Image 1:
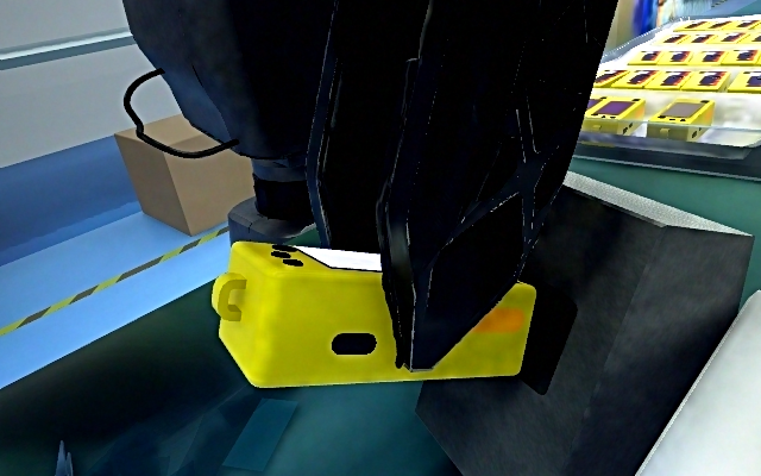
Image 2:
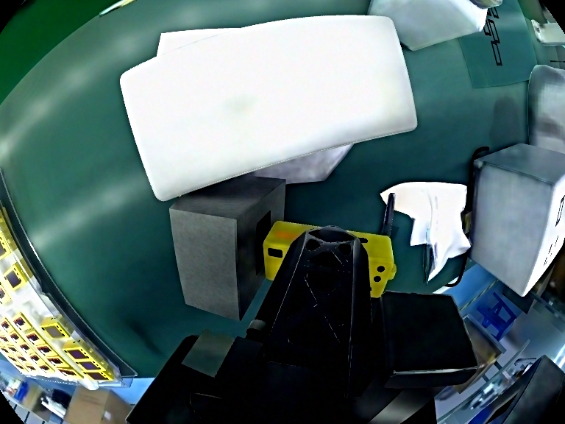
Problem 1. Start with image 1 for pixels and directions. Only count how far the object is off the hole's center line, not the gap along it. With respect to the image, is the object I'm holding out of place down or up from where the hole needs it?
up

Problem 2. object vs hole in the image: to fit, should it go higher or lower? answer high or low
low

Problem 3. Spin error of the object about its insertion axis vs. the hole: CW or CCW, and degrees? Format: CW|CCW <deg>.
CCW 11.3

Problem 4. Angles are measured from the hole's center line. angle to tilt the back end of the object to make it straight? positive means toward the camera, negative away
-1.8°

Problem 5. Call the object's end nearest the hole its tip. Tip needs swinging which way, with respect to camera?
Toward the camera.

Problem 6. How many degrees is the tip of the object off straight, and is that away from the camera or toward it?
1.8°, away from the camera

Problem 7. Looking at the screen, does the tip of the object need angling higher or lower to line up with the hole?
Higher

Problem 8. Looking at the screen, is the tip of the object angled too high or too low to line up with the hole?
Too low

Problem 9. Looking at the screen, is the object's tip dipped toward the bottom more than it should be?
Yes

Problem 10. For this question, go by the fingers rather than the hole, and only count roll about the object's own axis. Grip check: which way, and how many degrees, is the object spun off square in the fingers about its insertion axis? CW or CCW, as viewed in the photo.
CCW 7.4°

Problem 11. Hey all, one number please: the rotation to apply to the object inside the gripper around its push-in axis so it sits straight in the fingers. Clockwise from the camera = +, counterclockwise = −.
7.4°

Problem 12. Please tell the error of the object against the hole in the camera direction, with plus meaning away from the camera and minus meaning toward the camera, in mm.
+4.3 mm
